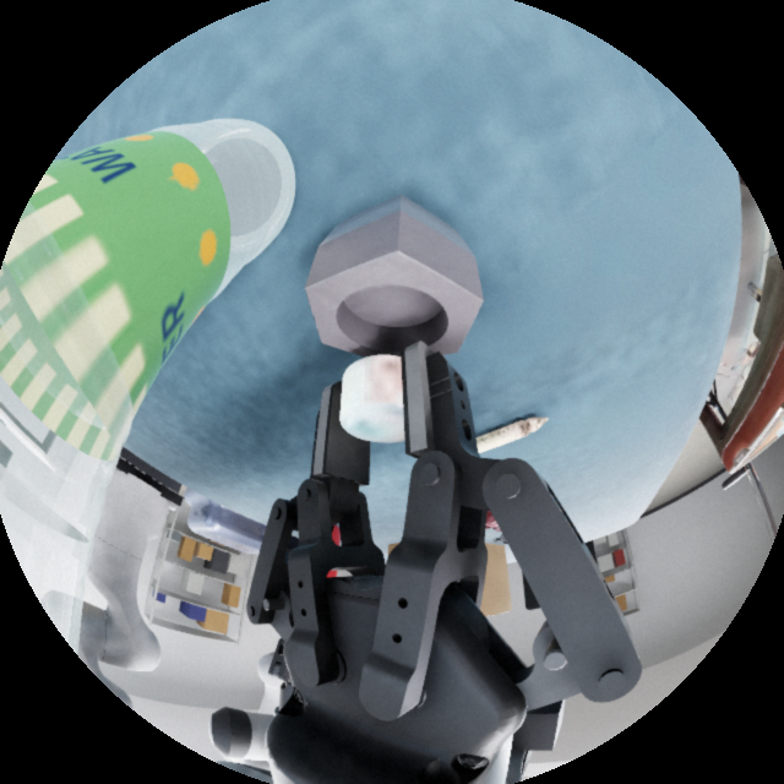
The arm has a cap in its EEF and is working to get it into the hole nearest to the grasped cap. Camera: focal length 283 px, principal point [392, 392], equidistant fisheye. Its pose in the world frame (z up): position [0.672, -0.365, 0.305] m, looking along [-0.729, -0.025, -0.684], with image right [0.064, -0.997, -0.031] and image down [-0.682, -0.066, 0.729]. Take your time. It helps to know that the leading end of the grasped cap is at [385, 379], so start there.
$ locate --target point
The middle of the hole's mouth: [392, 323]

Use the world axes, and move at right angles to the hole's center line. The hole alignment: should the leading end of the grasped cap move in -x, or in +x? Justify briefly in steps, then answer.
Move right ≈ 1.0 mm, along [0.00, -1.00, 0.00]
Move away from the camera ≈ -23.9 mm, along [-0.93, 0.00, -0.36]
x: 1.0 × 0.0 + -23.9 × -0.93 = 22.2 mm
=> +x
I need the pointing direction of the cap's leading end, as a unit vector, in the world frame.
[0.19, 0.03, -0.98]
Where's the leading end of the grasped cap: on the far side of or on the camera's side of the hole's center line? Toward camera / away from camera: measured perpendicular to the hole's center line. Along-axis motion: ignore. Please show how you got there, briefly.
Leading end at [385, 379], hole at [392, 323]
Gap along the axis ≈ 8.9 mm
Pushed straight in, it lands at [386, 359]
Its miss has a component of 35.6 px away from the camera
Scale that way ≈ 1.49 px/mm
Offset = 35.6 / 1.49 = 23.9 mm
=> far side
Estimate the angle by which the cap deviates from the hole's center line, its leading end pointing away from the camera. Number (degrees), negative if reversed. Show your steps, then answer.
Leading end at [385, 379]
10 mm back along its center line: [384, 402]
If it were straight, that would be at [383, 404]
The difference has a component of 1.7 px towards the camera
At about 0.93 px/mm, that's 1.7 / 0.93 = 1.8 mm
Its rear end leans asin(1.8 / 10) = 10° that way, so its leading end points away from the camera
=> 10
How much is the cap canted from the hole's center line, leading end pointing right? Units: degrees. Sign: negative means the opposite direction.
-2
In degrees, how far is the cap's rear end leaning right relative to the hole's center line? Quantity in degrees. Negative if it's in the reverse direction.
2
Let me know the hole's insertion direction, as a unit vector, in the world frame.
[0.36, 0.00, -0.93]
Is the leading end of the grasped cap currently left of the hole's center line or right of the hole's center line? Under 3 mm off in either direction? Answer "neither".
neither
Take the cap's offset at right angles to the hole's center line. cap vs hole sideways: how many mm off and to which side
1.0 mm, left
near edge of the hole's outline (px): [395, 284]
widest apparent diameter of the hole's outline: 112 px
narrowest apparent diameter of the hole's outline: 67 px
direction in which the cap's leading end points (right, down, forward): [0.01, -0.84, 0.54]
